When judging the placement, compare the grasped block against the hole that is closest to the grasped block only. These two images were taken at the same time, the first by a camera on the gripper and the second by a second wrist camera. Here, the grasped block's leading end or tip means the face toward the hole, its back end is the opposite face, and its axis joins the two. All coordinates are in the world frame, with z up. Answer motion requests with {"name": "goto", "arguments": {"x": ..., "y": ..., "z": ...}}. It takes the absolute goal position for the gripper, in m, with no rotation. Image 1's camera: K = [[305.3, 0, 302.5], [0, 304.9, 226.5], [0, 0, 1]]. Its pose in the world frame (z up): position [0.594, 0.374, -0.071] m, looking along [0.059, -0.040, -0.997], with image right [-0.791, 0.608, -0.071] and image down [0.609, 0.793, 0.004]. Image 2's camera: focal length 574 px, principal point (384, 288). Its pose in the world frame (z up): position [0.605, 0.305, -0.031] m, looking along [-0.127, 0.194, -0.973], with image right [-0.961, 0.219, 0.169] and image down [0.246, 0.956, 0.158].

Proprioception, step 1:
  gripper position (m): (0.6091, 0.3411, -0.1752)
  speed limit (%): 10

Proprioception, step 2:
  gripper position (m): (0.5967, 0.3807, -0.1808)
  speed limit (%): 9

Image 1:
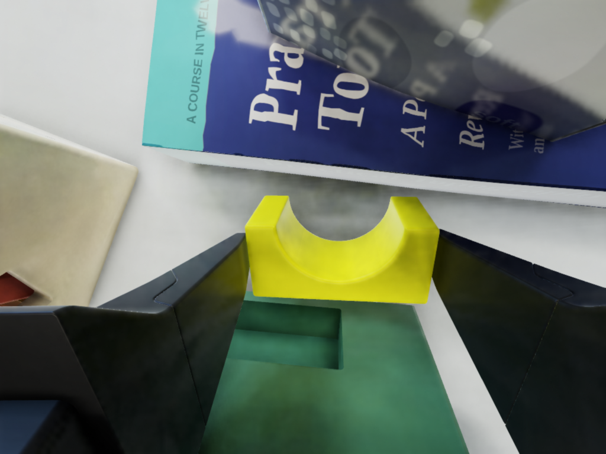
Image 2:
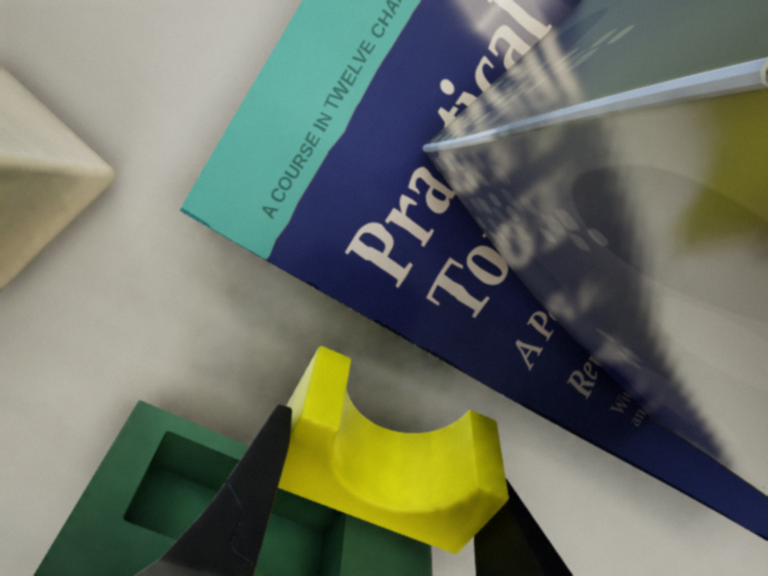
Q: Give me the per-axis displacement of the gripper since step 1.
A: (-0.0124, 0.0396, -0.0056)
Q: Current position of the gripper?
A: (0.5967, 0.3807, -0.1808)
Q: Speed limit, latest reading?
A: 9%
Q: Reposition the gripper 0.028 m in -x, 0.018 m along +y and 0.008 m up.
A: {"name": "goto", "arguments": {"x": 0.5687, "y": 0.3987, "z": -0.1728}}
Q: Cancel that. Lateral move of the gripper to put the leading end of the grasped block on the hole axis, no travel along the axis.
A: {"name": "goto", "arguments": {"x": 0.6200, "y": 0.3655, "z": -0.1714}}
